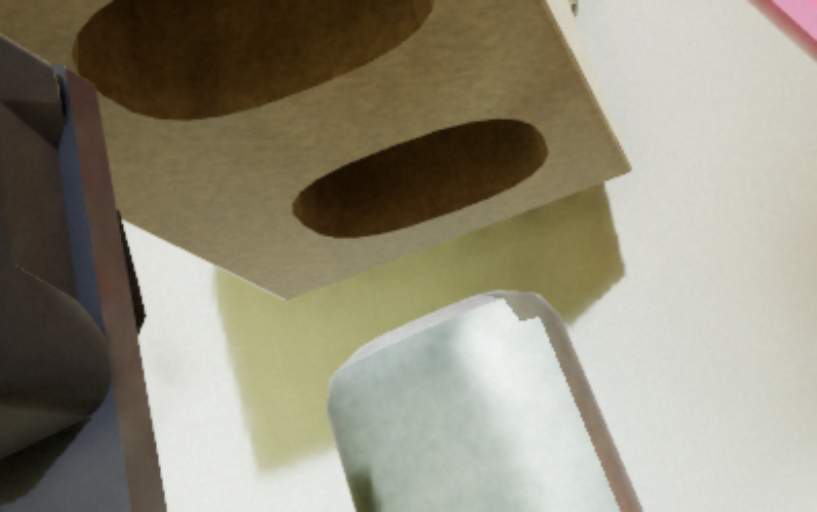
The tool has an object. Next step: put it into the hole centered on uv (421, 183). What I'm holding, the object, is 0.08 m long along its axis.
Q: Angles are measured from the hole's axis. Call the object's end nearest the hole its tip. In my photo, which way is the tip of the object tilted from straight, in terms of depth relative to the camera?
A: Toward the camera
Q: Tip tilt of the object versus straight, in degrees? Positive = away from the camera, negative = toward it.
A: -8°
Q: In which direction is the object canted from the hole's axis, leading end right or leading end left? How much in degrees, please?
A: 8° left
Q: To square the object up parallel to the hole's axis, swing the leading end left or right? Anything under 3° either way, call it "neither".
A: right
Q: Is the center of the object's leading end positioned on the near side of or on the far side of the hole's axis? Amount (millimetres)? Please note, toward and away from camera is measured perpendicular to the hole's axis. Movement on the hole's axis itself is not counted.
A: 20.2 mm to the far side
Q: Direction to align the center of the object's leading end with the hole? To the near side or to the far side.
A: near side
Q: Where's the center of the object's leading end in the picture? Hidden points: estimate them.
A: (430, 324)
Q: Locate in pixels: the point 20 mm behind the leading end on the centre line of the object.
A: (469, 431)
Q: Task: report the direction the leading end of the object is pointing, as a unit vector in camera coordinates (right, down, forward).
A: [-0.35, -0.84, 0.41]
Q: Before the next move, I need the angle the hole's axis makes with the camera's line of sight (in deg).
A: 62
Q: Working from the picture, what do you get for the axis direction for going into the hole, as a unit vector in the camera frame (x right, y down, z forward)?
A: [-0.21, -0.82, 0.54]
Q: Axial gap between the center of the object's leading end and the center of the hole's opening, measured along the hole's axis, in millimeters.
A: 18.8 mm
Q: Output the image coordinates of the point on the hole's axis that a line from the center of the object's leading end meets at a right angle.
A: (443, 280)
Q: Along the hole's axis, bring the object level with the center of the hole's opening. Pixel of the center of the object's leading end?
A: (411, 234)
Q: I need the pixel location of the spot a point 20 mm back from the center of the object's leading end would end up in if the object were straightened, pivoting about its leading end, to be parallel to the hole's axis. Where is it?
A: (454, 433)
